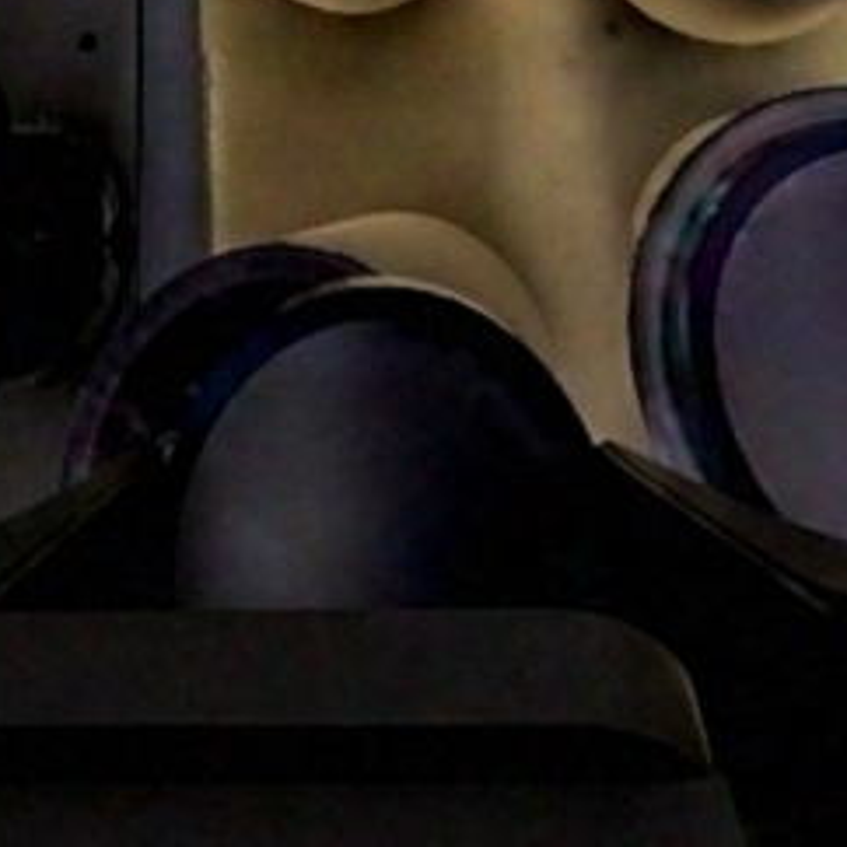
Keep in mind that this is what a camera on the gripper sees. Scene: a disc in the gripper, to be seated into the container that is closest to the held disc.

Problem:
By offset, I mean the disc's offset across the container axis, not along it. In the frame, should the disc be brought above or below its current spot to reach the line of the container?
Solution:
Below

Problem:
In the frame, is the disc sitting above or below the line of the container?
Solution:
Above

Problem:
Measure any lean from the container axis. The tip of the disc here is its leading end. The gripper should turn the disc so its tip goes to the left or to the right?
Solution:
So the tip goes to the right.

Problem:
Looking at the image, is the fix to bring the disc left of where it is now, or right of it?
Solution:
The fix is to bring it left.

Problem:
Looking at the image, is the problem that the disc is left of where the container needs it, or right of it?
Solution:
It's right of it.

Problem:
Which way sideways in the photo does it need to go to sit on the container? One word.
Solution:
left
